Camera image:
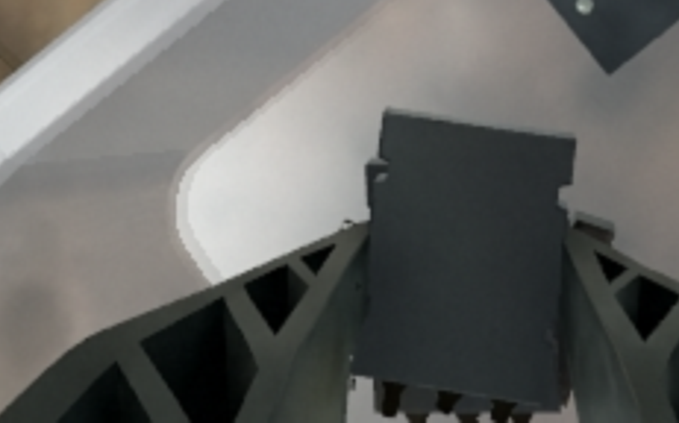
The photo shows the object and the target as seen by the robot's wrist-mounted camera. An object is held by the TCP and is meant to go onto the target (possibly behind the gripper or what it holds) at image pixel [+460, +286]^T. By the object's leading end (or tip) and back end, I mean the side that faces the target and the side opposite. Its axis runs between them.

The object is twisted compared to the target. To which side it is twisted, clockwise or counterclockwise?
Clockwise
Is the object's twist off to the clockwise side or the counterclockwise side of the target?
clockwise
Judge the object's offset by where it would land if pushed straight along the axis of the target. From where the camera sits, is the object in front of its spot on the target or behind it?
in front
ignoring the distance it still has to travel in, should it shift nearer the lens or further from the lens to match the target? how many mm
further from the lens, 5.1 mm
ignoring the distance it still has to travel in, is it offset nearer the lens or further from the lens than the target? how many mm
nearer the lens, 5.1 mm
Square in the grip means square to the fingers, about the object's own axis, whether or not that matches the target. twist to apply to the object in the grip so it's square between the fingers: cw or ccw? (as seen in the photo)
ccw
